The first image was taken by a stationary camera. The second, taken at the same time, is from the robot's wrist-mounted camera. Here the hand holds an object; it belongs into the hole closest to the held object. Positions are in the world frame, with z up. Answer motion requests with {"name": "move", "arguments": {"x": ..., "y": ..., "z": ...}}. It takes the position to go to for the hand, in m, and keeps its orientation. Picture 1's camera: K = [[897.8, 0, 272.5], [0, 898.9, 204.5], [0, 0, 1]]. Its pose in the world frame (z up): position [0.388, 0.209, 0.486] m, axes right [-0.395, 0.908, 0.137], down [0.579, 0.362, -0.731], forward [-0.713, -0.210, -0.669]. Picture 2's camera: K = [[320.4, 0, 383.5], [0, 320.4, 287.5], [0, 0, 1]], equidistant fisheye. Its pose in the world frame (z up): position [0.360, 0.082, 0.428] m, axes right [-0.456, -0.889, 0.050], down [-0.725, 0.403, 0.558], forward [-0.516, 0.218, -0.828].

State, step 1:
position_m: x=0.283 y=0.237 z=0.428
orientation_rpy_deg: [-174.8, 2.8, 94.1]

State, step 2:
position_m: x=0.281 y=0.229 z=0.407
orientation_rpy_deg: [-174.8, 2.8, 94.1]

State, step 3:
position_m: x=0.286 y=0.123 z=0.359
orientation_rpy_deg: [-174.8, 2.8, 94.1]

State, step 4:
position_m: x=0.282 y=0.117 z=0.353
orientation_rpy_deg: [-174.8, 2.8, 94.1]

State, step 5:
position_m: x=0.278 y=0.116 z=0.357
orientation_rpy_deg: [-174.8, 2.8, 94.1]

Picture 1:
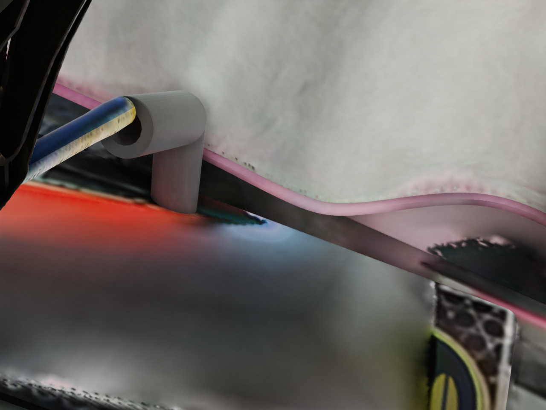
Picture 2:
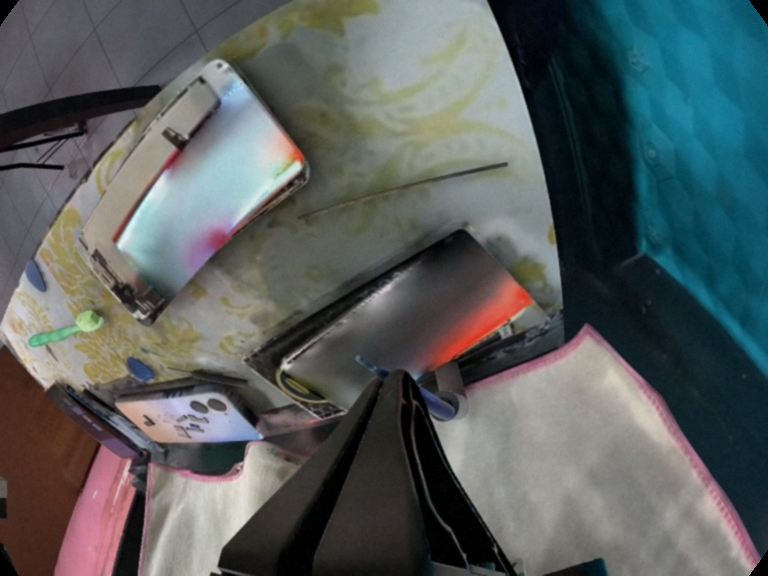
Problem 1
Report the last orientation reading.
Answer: [-174.8, 2.8, 94.1]

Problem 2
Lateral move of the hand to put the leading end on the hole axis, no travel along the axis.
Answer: {"name": "move", "arguments": {"x": 0.280, "y": 0.117, "z": 0.353}}
